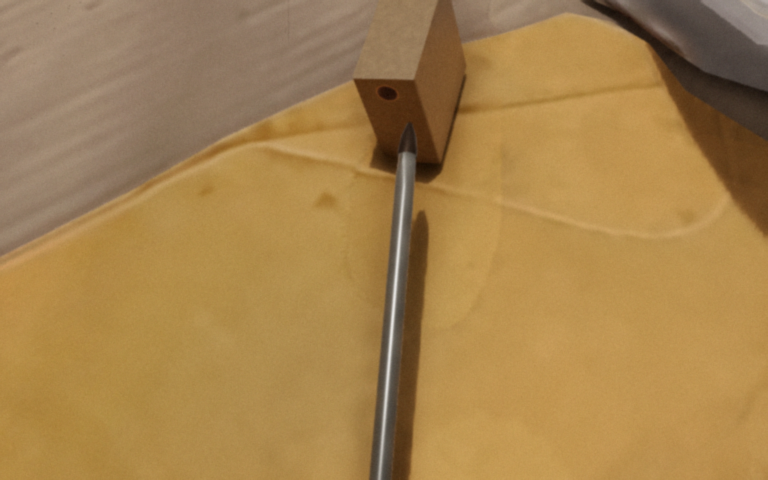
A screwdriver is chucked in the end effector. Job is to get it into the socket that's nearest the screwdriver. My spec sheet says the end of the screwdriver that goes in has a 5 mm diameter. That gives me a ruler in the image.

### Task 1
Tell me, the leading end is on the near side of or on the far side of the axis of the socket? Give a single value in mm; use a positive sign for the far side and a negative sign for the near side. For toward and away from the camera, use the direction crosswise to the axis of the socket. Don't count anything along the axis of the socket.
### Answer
-3
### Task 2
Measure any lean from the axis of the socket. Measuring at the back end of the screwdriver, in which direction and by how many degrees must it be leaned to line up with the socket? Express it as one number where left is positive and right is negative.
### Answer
+10.1°
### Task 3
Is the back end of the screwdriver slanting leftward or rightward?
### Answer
It slants rightward.
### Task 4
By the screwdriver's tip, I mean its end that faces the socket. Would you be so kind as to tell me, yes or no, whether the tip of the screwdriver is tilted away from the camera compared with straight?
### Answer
No
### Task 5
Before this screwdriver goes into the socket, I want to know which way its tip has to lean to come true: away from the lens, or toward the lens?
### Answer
Away from the lens
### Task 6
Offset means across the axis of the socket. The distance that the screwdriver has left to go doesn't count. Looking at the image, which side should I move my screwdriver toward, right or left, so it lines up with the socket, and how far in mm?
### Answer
Left, 8 mm
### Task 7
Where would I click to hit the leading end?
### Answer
(409, 123)
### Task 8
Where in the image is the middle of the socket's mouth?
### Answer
(387, 93)
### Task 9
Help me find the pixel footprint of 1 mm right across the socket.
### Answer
3.7
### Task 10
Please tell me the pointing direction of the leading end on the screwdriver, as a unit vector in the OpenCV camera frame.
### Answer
[0.08, -0.91, 0.40]
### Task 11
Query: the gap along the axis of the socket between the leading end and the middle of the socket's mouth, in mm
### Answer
10
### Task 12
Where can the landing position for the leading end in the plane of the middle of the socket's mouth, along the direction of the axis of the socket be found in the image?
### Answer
(418, 95)
